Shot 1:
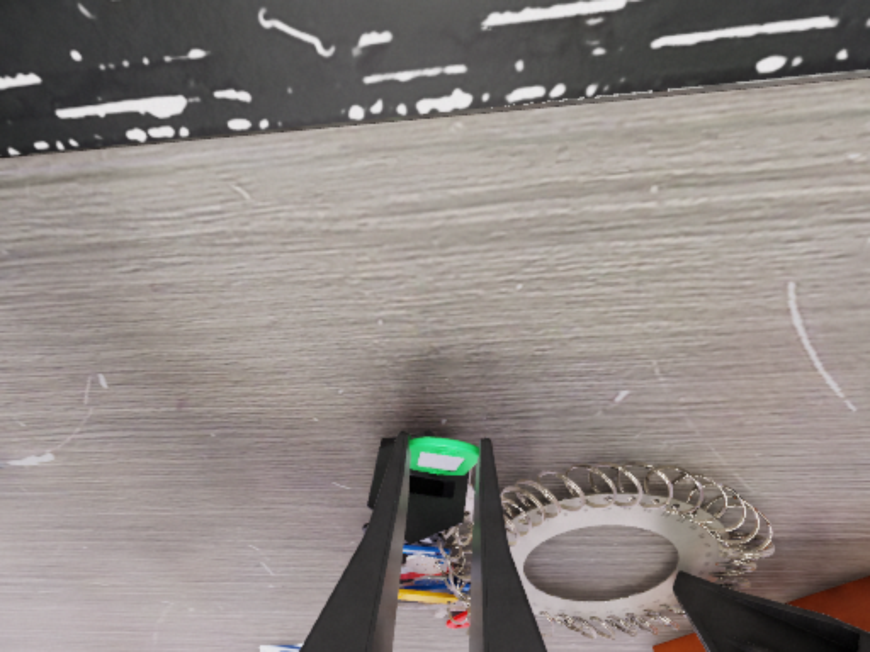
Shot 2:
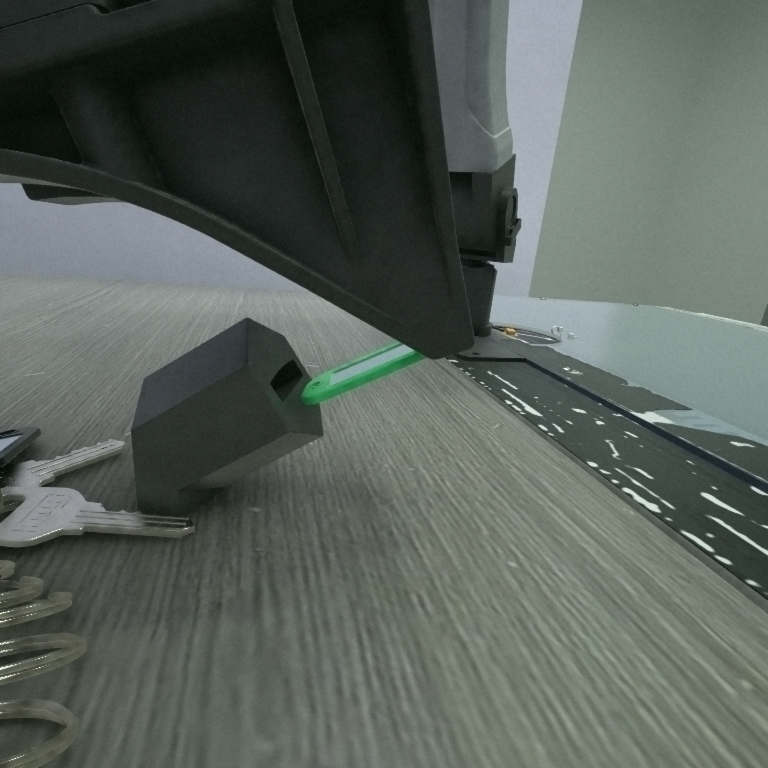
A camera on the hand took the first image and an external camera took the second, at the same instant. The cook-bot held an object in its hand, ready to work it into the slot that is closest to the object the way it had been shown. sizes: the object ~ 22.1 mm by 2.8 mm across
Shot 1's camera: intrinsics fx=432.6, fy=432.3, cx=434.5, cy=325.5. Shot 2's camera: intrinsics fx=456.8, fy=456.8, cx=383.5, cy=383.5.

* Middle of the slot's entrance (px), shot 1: (420, 484)
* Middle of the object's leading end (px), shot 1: (434, 470)
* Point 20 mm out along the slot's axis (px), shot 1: (426, 484)
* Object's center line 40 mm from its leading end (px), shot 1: (444, 449)
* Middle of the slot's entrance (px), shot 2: (287, 378)
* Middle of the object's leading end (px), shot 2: (304, 393)
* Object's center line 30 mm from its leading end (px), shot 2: (398, 354)
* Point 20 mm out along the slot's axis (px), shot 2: (344, 346)
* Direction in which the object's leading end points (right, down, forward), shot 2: [-0.92, 0.38, 0.10]
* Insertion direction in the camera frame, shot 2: [-0.87, 0.45, 0.19]
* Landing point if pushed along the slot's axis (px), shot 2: (295, 398)
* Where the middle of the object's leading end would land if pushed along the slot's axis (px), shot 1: (433, 470)

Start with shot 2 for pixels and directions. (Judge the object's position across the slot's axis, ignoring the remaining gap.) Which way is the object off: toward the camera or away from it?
Toward the camera, 3.0 mm.

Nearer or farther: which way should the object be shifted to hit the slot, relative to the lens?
Farther

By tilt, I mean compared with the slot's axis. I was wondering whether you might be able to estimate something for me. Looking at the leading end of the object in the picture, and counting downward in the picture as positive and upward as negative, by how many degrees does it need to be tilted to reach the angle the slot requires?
+5°

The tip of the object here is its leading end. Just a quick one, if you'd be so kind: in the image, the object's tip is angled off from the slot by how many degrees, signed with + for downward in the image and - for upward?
-5°

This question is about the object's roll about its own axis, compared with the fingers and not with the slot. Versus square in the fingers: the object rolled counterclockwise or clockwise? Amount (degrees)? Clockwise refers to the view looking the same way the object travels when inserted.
Clockwise, 2°

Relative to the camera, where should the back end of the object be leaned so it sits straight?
Toward the camera

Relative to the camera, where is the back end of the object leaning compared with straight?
Away from the camera

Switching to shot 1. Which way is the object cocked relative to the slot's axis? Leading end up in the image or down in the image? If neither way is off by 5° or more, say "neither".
Down

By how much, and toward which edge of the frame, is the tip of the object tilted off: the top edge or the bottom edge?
7° toward the bottom edge
